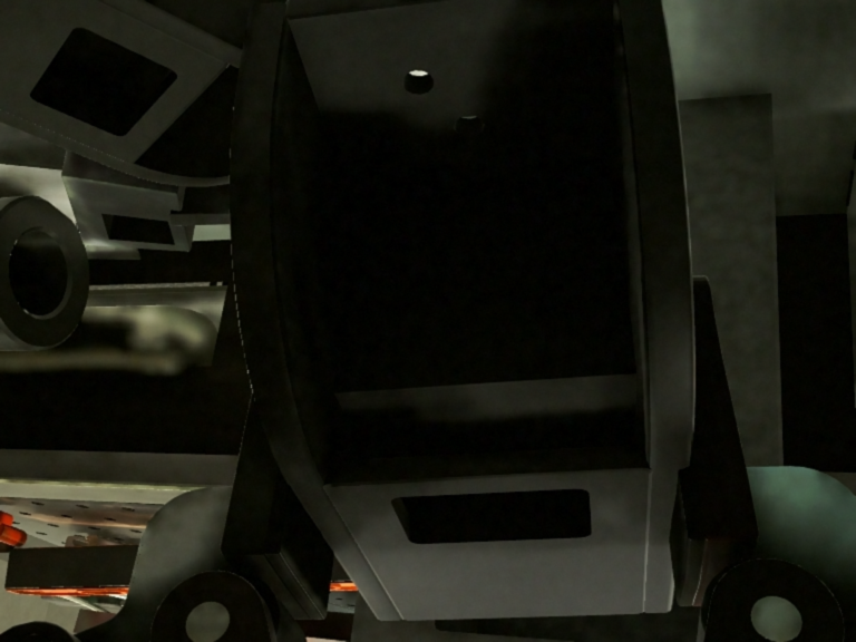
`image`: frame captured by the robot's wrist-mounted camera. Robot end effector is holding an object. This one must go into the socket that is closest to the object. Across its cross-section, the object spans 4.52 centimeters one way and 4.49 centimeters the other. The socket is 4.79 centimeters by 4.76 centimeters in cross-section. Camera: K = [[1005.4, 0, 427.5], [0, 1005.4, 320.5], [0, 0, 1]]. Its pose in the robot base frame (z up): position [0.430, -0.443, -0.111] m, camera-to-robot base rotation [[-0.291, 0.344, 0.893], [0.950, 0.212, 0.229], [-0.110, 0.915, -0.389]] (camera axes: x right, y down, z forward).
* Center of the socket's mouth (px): (573, 503)
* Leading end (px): (517, 481)
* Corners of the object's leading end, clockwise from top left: (388, 371), (642, 354), (672, 614), (376, 623)
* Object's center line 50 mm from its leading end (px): (482, 313)
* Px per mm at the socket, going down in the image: 5.4
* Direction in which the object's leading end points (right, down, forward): [0.16, 0.54, 0.82]
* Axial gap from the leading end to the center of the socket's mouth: 21 mm
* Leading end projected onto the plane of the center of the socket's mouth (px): (540, 511)
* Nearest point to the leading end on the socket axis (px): (554, 472)
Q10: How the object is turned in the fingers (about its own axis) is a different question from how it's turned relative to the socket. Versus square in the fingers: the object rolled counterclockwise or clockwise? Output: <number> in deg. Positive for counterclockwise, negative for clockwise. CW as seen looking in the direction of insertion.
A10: 1
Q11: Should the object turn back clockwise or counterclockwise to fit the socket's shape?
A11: clockwise
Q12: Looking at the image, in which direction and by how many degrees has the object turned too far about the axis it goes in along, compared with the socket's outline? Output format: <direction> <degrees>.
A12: counterclockwise 7
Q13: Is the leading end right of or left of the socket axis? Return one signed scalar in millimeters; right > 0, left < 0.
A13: -6
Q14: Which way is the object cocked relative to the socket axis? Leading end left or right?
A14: Left
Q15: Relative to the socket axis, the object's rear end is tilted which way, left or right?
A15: Right
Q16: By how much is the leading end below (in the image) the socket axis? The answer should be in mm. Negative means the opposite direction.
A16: 1
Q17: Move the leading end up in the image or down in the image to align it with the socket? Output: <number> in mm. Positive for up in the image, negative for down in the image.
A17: 1
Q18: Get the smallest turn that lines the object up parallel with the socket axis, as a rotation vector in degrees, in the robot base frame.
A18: [-5, 8, 6]
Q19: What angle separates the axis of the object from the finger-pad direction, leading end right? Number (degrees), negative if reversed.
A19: 0
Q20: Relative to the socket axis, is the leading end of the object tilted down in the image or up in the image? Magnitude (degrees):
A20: Down, 8°
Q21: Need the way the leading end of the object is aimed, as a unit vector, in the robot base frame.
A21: [0.88, 0.45, 0.16]
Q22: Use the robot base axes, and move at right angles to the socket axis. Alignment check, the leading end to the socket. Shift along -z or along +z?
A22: -z
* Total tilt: 11°
